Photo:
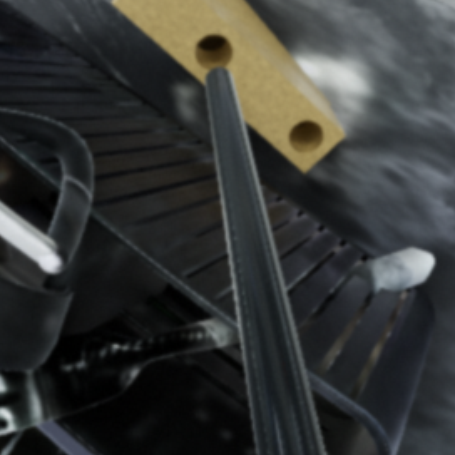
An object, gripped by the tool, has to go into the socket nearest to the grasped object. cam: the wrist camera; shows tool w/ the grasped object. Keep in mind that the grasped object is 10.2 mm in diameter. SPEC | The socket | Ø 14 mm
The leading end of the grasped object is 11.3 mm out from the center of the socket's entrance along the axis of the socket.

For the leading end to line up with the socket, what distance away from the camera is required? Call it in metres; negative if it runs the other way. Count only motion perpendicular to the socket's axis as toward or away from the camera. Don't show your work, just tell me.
-0.0069
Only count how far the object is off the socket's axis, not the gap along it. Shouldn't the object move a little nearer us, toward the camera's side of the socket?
Yes
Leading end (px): (219, 80)
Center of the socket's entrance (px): (213, 52)
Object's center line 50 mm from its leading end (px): (230, 140)
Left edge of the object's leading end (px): (205, 83)
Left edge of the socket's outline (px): (195, 56)
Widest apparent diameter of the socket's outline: 38 px
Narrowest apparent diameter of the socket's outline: 36 px
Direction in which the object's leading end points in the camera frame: [-0.06, -0.40, 0.91]
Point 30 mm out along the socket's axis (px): (219, 80)
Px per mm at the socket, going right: 2.7
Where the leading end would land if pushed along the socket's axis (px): (217, 69)
